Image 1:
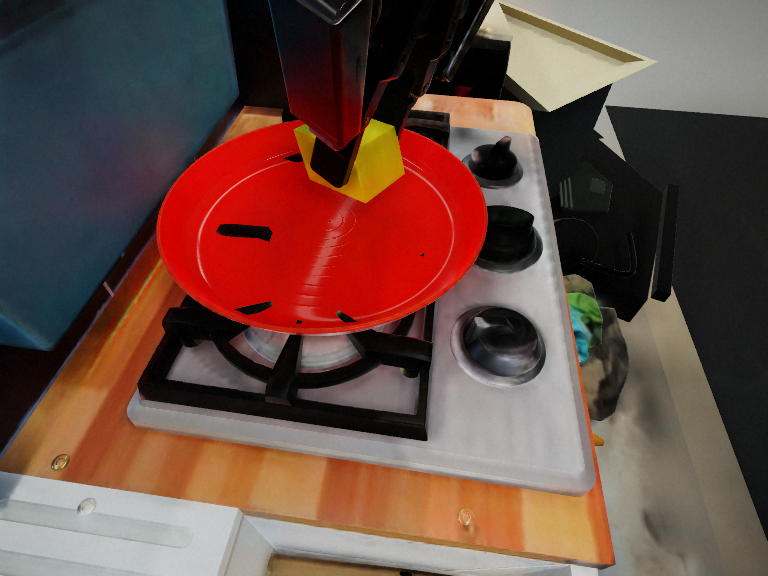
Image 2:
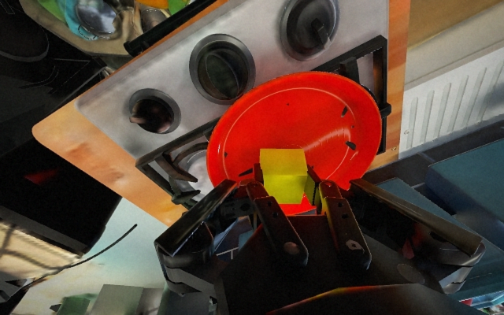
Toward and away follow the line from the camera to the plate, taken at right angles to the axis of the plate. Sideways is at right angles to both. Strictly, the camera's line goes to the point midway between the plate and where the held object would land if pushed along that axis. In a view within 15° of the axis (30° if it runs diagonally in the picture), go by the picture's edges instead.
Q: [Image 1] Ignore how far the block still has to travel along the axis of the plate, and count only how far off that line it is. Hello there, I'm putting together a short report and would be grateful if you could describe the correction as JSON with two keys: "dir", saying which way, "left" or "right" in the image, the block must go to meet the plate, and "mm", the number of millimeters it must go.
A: {"dir": "left", "mm": 18.7}
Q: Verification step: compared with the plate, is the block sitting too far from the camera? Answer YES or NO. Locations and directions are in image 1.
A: YES
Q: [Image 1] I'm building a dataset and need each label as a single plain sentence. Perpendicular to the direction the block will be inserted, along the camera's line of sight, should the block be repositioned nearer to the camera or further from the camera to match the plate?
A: It should be repositioned nearer to the camera.
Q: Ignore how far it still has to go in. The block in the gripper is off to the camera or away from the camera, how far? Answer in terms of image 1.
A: Away from the camera, 8.7 mm.
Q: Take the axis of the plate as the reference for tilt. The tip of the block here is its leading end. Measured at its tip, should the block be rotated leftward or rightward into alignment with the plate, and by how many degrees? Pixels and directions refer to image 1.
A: Rightward, 3°
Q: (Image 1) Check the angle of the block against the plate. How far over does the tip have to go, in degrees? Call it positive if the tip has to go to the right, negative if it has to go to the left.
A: +3°
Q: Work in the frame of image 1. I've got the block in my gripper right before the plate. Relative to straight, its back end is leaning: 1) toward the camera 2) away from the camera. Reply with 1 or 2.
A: 2
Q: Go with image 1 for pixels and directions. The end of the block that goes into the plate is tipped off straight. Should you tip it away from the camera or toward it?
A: away
